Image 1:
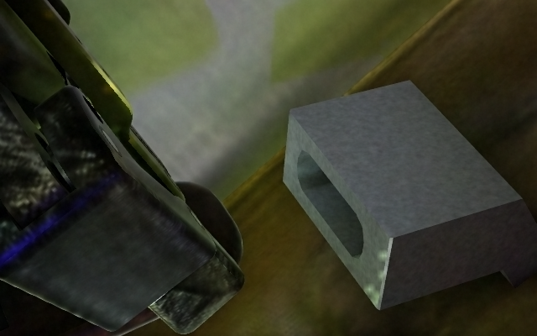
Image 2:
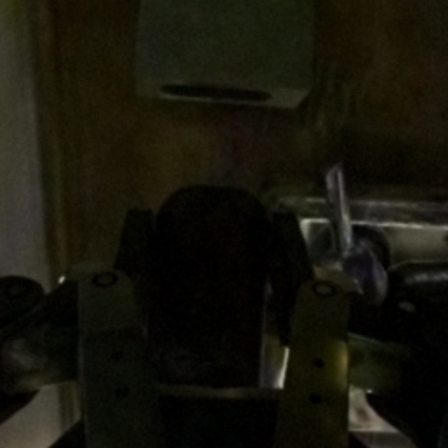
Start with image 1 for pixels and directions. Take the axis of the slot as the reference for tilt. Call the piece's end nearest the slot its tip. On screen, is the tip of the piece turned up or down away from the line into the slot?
up

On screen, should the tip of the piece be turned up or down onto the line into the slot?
down

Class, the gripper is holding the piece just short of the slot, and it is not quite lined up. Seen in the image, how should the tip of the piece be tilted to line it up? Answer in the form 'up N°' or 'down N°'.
down 8°

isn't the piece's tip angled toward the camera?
yes

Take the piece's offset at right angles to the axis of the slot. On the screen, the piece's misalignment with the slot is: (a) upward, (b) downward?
(a) upward

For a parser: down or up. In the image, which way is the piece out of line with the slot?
up

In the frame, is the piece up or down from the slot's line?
It's up from the line in the frame.

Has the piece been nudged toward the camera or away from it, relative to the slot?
Toward it

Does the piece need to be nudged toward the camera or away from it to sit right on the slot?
Away from it
